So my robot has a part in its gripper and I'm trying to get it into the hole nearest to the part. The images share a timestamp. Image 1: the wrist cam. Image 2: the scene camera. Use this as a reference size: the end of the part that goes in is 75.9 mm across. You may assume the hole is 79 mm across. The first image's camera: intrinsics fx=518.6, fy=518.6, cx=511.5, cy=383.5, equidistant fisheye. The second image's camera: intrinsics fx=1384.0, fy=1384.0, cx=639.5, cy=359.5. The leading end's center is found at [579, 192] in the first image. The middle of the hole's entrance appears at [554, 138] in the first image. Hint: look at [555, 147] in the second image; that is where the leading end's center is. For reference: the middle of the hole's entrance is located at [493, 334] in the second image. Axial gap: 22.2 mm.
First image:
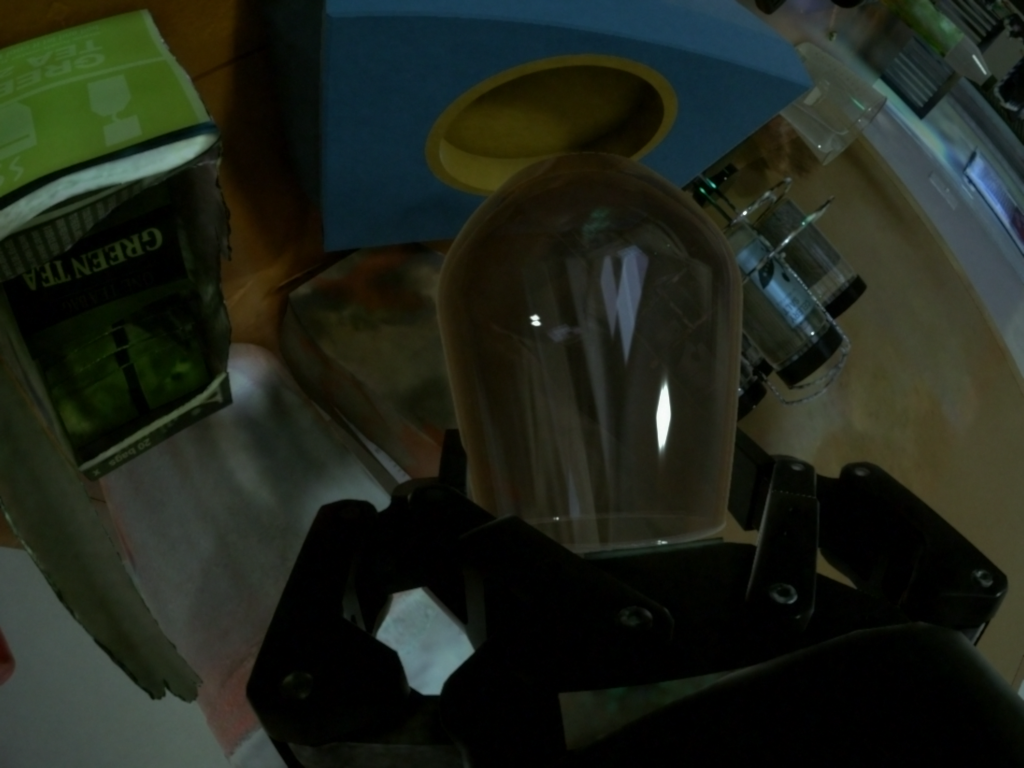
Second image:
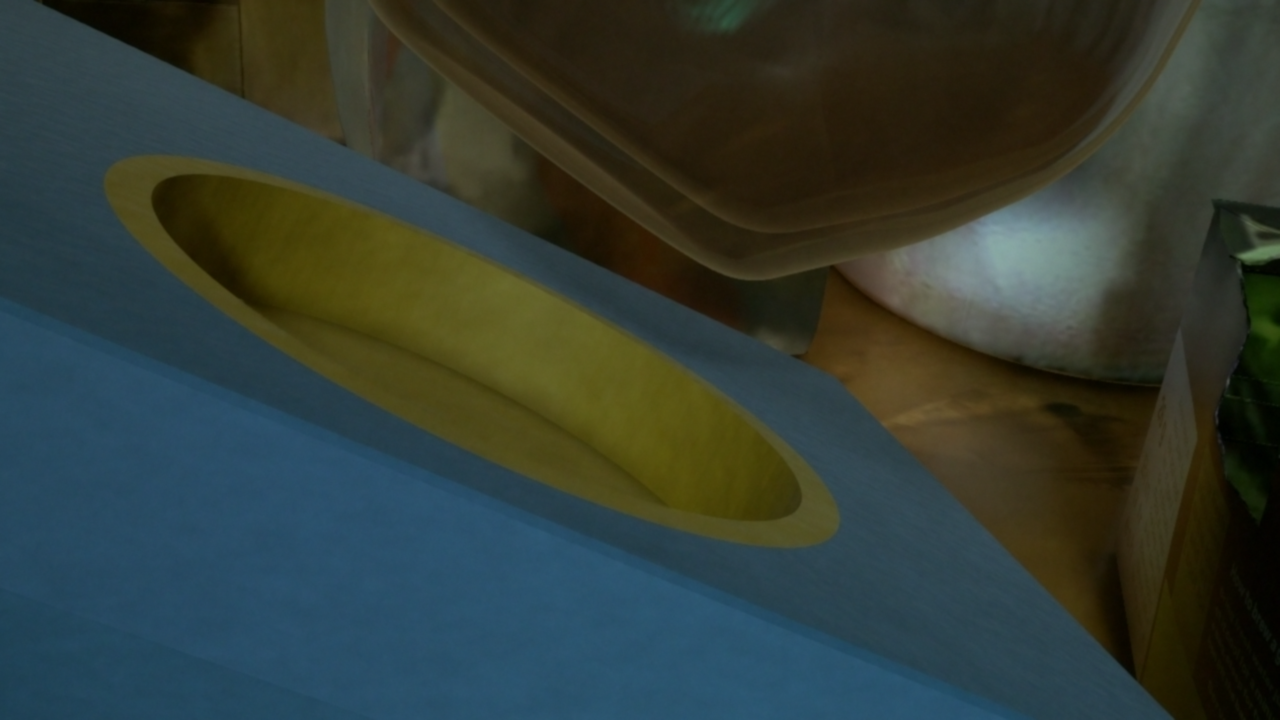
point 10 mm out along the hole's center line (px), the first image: [561, 162]
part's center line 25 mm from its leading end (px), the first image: [586, 260]
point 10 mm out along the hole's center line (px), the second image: [532, 256]
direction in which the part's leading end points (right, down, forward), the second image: [-0.60, 0.79, 0.14]
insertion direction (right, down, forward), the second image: [-0.45, 0.87, 0.19]
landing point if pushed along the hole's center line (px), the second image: [468, 324]
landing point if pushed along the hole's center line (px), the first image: [563, 137]

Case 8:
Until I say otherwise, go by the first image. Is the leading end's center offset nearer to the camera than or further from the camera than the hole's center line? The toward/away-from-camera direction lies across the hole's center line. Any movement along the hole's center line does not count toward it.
further

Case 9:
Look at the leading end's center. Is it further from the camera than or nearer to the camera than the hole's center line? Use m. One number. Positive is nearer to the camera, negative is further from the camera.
-0.0010

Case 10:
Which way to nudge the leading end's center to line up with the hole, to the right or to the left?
left

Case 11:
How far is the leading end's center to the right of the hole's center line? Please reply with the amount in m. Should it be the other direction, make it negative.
0.0032

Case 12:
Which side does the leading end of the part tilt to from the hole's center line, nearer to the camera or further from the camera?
further

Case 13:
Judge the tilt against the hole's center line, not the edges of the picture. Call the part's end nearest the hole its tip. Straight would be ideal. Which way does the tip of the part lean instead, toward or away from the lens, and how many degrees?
Away from the lens, 6°

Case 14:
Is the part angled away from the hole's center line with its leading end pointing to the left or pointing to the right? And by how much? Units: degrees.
8° right

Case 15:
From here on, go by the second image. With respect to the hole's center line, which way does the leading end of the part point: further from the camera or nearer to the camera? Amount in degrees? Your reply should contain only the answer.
1° nearer
